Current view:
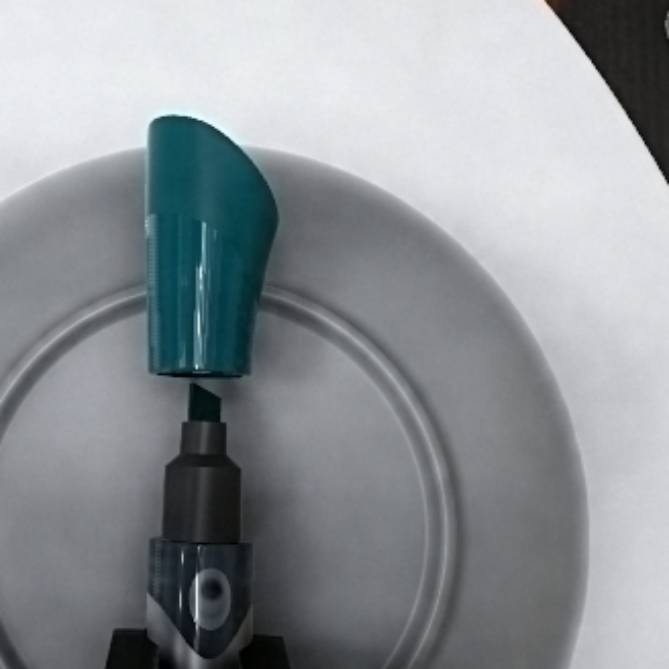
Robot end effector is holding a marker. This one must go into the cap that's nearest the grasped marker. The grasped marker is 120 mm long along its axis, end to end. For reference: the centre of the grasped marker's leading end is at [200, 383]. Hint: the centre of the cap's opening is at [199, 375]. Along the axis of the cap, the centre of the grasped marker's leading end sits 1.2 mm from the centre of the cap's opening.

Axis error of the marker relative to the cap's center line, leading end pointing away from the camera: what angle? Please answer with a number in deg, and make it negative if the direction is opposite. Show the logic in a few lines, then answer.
Leading end at [200, 383]
30 mm back along its center line: [195, 578]
If it were straight, that would be at [195, 577]
The difference has a component of 1.4 px towards the camera
At about 1.05 px/mm, that's 1.4 / 1.05 = 1.3 mm
Its back end leans asin(1.3 / 30) = 2° that way, so its leading end points away from the camera
So: +2

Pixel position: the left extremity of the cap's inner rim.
[156, 373]

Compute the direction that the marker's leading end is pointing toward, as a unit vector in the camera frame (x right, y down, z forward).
[0.03, -0.98, 0.19]

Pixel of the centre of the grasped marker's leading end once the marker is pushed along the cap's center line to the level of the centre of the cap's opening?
[200, 376]
